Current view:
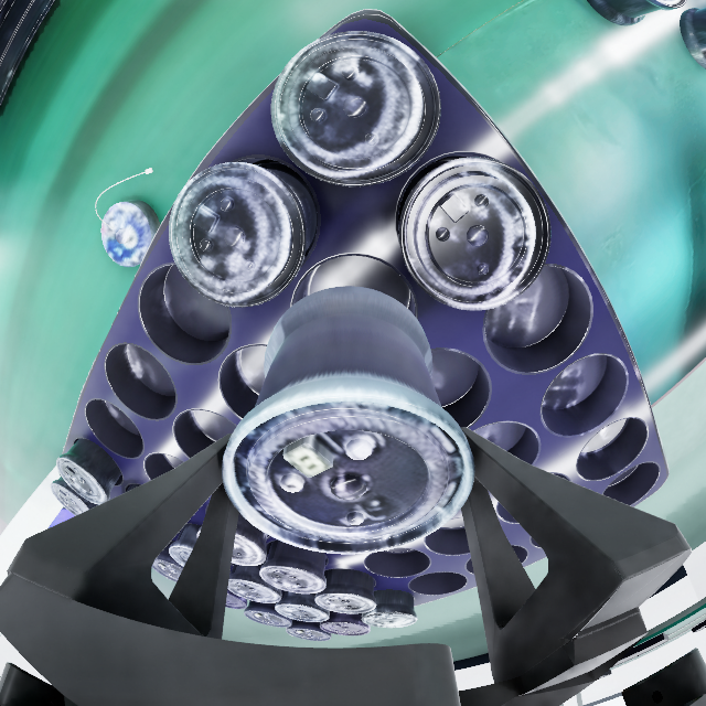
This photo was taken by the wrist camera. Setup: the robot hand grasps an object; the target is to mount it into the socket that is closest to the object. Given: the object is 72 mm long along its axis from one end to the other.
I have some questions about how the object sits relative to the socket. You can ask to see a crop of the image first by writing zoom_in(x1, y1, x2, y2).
zoom_in(180, 110, 560, 490)
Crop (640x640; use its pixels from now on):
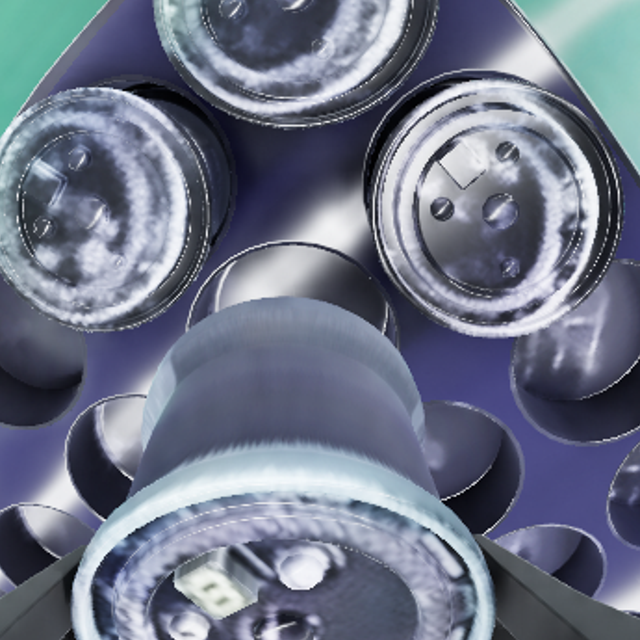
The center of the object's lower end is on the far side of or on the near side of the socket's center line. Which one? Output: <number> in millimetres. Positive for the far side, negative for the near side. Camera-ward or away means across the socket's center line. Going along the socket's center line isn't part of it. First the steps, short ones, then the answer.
Leading end at [283, 423], socket at [292, 347]
Gap along the axis ≈ 58.9 mm
Pushed straight in, it lands at [299, 336]
Its miss has a component of 12.3 px to the near side
Scale that way ≈ 2.64 px/mm
Offset = 12.3 / 2.64 = 4.7 mm
=> -4.7
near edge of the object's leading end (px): [308, 296]
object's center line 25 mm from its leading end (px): [283, 481]
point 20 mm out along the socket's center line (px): [286, 372]
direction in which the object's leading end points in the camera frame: [-0.01, -0.50, 0.86]
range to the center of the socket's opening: 21.2 cm
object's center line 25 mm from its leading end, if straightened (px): [272, 480]
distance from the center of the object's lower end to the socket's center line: 5.0 mm
